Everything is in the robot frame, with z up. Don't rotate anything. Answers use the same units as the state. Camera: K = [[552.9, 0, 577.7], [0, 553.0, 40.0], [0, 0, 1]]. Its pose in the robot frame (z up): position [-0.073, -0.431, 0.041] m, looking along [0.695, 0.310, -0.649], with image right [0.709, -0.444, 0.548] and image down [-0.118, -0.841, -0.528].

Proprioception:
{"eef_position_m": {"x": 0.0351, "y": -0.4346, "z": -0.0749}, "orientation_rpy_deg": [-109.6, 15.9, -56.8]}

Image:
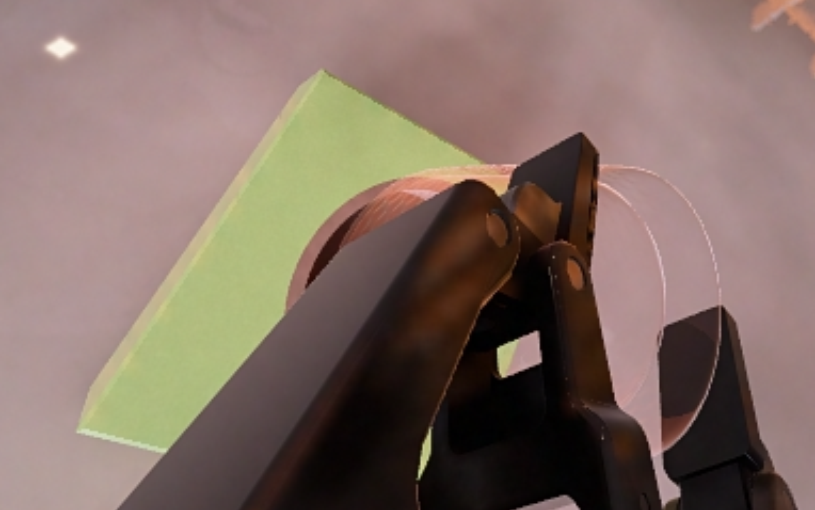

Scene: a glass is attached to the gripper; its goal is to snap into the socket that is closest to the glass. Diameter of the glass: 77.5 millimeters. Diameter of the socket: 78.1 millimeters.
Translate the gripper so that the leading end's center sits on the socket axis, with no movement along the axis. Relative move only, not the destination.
{"x": 0.0001, "y": -0.0077, "z": -0.0026}
